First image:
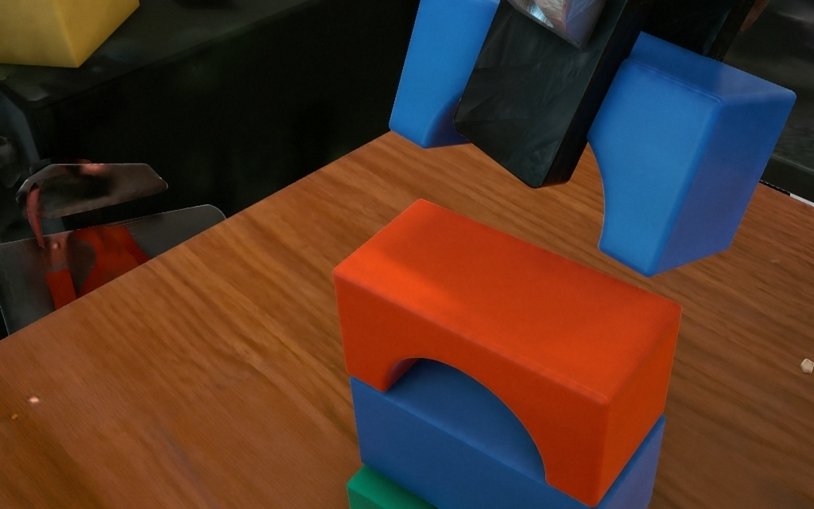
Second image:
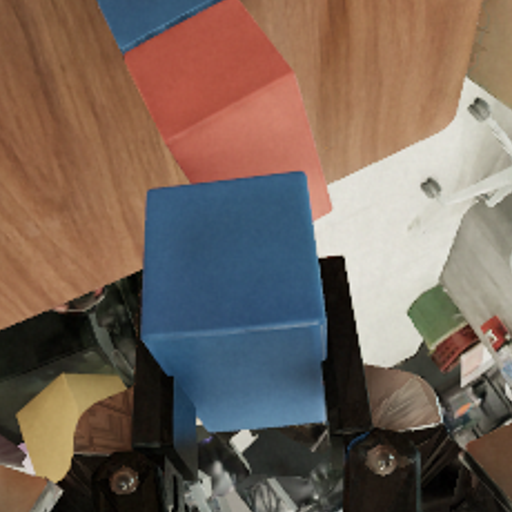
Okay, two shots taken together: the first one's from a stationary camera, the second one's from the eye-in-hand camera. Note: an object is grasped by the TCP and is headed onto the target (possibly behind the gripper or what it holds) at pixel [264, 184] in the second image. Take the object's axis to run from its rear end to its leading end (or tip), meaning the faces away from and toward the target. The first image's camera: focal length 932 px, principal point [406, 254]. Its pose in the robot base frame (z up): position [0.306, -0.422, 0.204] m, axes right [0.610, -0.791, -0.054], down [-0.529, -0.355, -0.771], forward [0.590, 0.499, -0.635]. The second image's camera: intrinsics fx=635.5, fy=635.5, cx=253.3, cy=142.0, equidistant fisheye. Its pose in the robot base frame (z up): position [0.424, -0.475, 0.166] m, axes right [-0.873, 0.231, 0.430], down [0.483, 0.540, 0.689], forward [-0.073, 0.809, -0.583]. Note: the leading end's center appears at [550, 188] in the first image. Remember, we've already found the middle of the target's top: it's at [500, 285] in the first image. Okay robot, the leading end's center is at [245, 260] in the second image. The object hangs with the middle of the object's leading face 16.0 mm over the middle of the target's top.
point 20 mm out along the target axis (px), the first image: [502, 198]
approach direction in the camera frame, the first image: [0.05, 0.77, 0.63]
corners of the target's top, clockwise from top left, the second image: [163, 144], [297, 71], [335, 211], [241, 264]
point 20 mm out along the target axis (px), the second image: [305, 251]
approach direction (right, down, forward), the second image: [-0.43, -0.69, 0.58]
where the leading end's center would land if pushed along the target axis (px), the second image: [215, 204]
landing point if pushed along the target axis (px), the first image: [546, 255]
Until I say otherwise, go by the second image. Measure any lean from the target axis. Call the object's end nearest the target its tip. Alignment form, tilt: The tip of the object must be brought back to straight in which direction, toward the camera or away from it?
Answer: The tip must be brought back 6.3° toward the camera.
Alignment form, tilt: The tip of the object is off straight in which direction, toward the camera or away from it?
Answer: The tip is off straight by 6.3° away from the camera.
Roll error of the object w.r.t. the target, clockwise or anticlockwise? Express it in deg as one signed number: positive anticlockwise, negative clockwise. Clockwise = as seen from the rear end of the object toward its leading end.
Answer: -8.5
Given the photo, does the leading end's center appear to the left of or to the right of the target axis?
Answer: left
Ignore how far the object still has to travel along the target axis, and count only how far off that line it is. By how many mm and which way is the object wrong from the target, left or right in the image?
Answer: 12.2 mm left
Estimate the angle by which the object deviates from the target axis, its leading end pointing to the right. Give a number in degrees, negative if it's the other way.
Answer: 20.7
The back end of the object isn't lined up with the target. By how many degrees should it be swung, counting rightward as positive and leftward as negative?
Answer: +20.7°
